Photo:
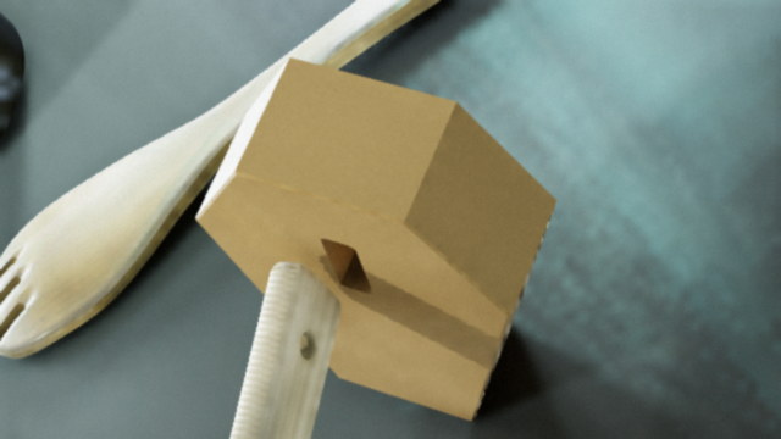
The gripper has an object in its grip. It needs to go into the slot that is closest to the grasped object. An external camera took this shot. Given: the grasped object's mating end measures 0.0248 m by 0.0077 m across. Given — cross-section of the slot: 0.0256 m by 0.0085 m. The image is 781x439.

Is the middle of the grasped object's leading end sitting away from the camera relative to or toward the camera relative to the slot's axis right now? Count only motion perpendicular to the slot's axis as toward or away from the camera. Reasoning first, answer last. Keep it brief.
Leading end at (310, 277), slot at (347, 267)
Gap along the axis ≈ 3.7 mm
Pushed straight in, it lands at (317, 263)
Its miss has a component of 9.4 px away from the camera
Scale that way ≈ 1.47 px/mm
Offset = 9.4 / 1.47 = 6.4 mm
So: away
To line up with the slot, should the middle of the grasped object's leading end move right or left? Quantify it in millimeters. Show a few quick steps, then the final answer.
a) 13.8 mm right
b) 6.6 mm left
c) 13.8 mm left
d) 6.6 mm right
Leading end at (310, 277), slot at (347, 267)
Gap along the axis ≈ 3.7 mm
Pushed straight in, it lands at (317, 263)
Its miss has a component of 29.1 px left
Scale that way ≈ 4.42 px/mm
Offset = 29.1 / 4.42 = 6.6 mm
So: d
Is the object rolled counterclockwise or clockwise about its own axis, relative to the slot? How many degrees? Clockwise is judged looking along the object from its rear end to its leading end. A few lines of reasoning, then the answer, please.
Across its leading end, its midline runs from (297, 277) to (324, 278)
Matched to the slot, that would run from (296, 275) to (325, 280)
So it's rolled about 13° counterclockwise
So: 13° counterclockwise
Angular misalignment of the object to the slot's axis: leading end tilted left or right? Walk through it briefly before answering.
Leading end at (310, 277)
30 mm back along its center line: (277, 401)
If it were straight, that would be at (257, 395)
The difference has a component of 20.3 px right
At about 4.54 px/mm, that's 20.3 / 4.54 = 4.5 mm
Its rear end leans asin(4.5 / 30) = 9° that way, so its leading end points left
So: left
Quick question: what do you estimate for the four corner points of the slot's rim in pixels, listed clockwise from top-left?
(319, 236), (354, 247), (374, 295), (341, 285)
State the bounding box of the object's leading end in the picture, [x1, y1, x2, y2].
[279, 256, 340, 297]
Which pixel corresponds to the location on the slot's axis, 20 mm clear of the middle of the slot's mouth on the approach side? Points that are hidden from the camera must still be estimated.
(312, 345)
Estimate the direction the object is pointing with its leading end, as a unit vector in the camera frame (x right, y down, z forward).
[0.23, -0.90, 0.38]
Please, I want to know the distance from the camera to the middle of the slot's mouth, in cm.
39.0 cm
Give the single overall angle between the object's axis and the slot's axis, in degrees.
9
